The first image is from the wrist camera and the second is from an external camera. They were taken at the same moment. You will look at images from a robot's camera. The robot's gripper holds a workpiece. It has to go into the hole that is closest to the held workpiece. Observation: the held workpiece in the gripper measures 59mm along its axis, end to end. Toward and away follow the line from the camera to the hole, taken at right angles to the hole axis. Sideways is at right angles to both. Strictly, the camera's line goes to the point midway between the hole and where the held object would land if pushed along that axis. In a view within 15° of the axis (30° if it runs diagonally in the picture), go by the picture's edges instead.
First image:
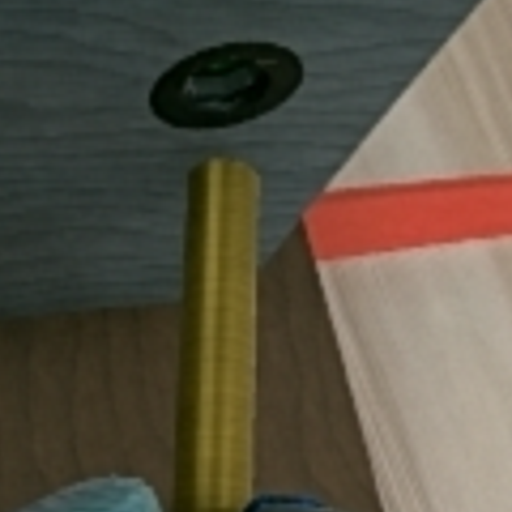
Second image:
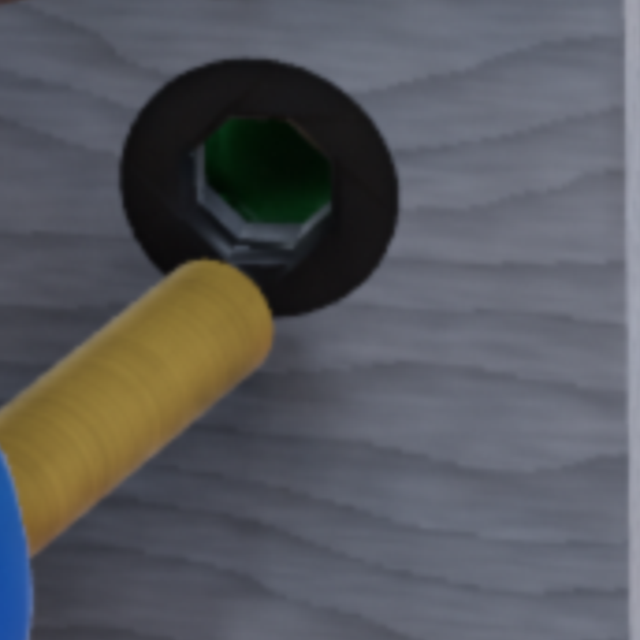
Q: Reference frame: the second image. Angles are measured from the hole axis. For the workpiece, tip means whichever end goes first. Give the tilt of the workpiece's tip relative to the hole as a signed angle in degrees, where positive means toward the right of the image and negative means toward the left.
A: +14°
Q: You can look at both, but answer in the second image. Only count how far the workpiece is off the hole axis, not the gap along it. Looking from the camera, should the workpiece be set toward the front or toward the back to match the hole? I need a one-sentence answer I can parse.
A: It should be set toward the front.
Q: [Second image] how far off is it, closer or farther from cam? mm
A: farther, 4.5 mm
